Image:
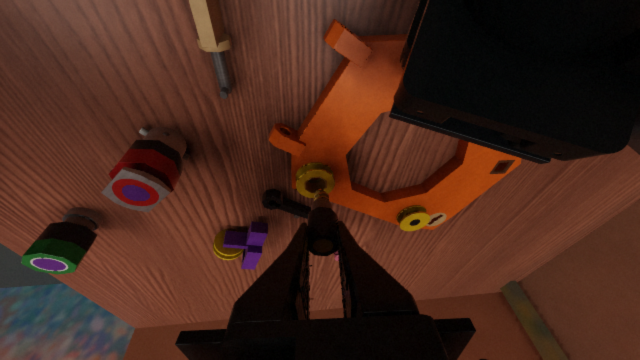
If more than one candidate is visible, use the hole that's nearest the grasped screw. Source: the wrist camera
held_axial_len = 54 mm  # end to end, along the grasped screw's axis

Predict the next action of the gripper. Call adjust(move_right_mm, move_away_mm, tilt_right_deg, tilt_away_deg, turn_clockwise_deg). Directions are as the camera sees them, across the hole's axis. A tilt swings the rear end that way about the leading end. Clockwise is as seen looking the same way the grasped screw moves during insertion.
adjust(-3.5, 2.3, 5, 9, 0)
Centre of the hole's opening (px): [315, 185]
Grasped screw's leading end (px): [321, 193]
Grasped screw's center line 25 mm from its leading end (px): [322, 214]
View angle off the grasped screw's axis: 39 deg
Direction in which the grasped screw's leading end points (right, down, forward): [-0.02, -0.58, 0.82]
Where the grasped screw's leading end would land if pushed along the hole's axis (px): [319, 183]
